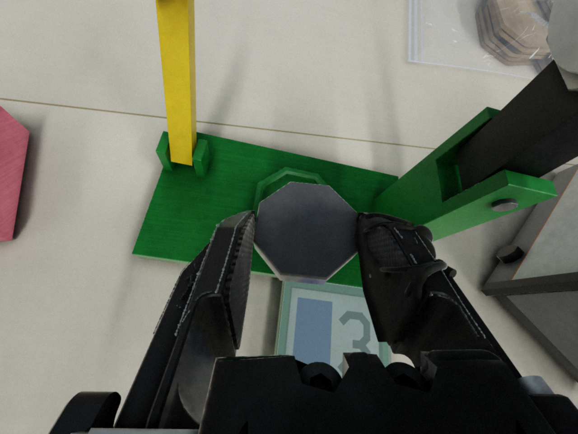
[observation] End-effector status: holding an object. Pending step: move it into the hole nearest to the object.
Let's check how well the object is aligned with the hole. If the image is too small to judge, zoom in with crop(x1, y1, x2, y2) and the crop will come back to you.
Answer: crop(140, 130, 420, 410)
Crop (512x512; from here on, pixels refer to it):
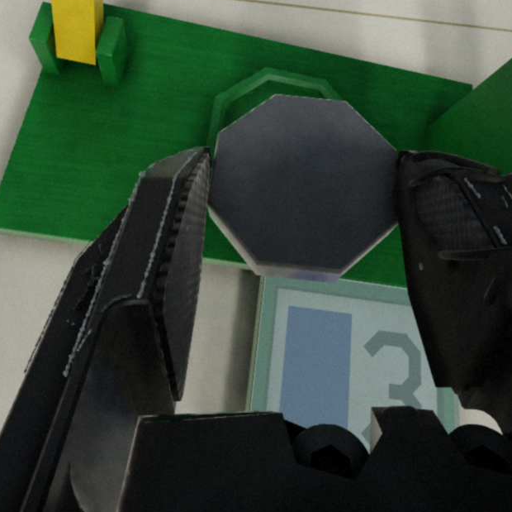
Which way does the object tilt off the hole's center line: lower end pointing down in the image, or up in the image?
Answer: Down
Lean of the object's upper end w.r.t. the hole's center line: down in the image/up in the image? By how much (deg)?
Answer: Up, 4 deg
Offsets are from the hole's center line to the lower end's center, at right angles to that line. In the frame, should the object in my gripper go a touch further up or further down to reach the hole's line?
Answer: up
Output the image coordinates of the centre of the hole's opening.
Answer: (288, 140)
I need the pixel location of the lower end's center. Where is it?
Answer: (300, 193)
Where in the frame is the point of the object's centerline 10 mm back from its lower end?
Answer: (304, 177)
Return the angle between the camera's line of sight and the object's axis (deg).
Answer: 22 deg
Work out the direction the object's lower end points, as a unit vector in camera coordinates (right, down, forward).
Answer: [-0.04, 0.44, 0.90]
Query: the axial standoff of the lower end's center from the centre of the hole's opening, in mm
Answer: 28.2 mm
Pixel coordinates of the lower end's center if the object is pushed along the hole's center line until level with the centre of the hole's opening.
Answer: (277, 219)
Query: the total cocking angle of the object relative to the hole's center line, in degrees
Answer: 10 deg
